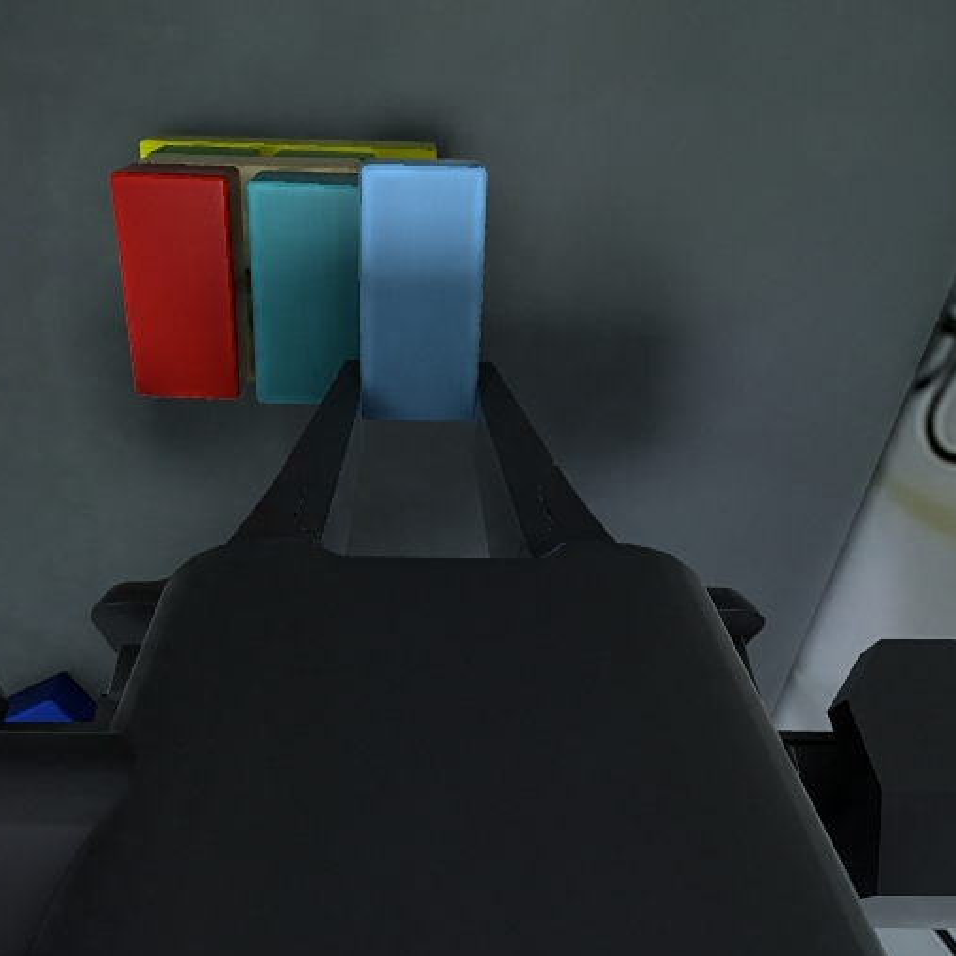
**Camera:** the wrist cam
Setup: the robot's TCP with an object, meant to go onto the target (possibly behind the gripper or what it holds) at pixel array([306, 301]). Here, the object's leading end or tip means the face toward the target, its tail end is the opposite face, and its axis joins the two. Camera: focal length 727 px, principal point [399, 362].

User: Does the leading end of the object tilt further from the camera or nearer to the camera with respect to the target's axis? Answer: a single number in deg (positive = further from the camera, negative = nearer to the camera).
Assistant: +4.3
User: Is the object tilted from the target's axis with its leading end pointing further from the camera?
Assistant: Yes
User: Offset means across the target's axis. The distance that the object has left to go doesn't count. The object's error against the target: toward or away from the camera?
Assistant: Toward
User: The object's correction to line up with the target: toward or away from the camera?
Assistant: Away
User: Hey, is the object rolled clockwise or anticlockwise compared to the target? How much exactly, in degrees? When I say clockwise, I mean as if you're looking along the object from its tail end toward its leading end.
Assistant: Anticlockwise, 1.4 degrees
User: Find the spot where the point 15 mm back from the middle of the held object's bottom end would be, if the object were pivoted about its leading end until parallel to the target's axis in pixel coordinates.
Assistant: [420, 305]
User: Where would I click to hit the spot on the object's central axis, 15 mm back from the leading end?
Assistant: [421, 300]
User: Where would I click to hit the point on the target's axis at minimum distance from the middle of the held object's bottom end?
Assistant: [304, 305]
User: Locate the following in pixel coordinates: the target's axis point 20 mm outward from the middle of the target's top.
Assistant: [294, 332]
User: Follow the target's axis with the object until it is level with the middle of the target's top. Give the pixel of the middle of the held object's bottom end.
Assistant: [419, 280]
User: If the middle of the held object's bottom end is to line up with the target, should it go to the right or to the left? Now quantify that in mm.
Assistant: Left, 25.3 mm
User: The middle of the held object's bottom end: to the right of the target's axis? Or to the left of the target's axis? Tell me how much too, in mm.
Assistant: Right, 25.3 mm
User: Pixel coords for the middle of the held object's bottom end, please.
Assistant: [419, 284]
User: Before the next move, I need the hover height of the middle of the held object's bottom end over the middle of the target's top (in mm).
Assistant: 2.9 mm
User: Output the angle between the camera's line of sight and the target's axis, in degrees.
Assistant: 20.4 degrees
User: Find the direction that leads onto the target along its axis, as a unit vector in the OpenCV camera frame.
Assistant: [0.00, -0.40, 0.91]
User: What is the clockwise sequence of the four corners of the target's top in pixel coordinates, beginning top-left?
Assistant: [243, 179], [364, 183], [361, 408], [255, 405]
